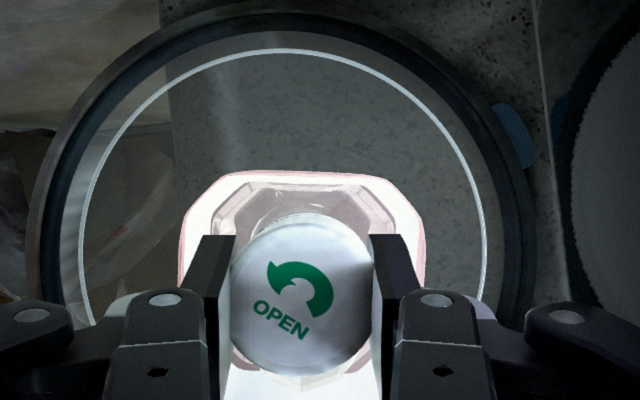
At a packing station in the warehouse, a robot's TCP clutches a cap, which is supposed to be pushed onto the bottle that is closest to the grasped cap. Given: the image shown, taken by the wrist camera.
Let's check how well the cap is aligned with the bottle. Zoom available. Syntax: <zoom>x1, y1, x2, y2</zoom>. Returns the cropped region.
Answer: <zoom>140, 30, 510, 400</zoom>
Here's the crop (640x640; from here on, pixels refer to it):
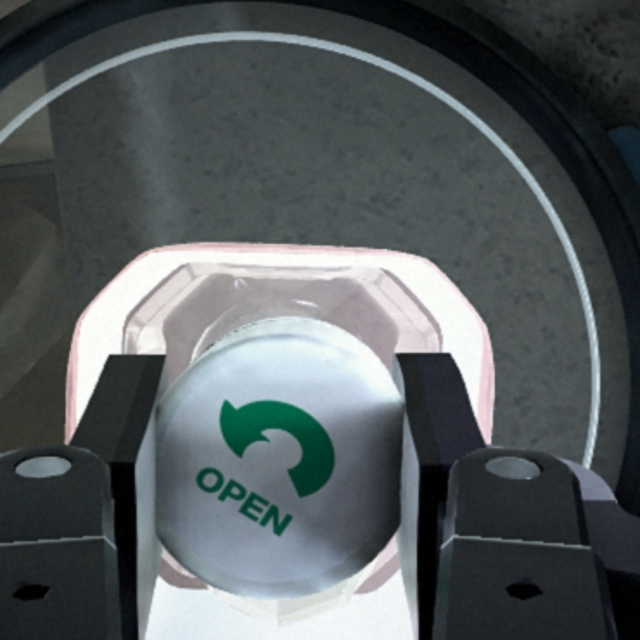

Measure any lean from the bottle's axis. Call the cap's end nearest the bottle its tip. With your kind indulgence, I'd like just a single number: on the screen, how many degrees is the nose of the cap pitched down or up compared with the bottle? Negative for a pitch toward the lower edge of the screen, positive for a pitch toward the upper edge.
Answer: +2°

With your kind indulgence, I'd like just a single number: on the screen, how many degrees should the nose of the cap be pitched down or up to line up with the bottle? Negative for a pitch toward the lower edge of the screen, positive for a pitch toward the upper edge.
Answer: -2°

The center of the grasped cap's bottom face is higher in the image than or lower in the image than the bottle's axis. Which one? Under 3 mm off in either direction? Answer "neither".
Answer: Higher

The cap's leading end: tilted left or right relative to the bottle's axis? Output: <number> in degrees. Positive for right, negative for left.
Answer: 1

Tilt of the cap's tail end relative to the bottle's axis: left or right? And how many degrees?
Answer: 1 deg left

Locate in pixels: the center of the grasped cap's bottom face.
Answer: (285, 440)

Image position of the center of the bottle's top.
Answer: (283, 532)

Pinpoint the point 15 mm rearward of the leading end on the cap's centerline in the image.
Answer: (284, 458)

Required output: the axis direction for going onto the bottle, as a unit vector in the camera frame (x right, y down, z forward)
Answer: [-0.03, 0.01, 1.00]

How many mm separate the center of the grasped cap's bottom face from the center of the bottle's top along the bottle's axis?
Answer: Unclear when looking along the axis: roughly 1 to 20 mm. A side view would settle it.

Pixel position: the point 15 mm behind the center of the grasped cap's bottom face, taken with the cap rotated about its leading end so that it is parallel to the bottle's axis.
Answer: (286, 454)

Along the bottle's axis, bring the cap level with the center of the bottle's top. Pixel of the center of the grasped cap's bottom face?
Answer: (284, 436)

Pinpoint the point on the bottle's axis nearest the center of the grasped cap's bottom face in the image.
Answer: (284, 540)
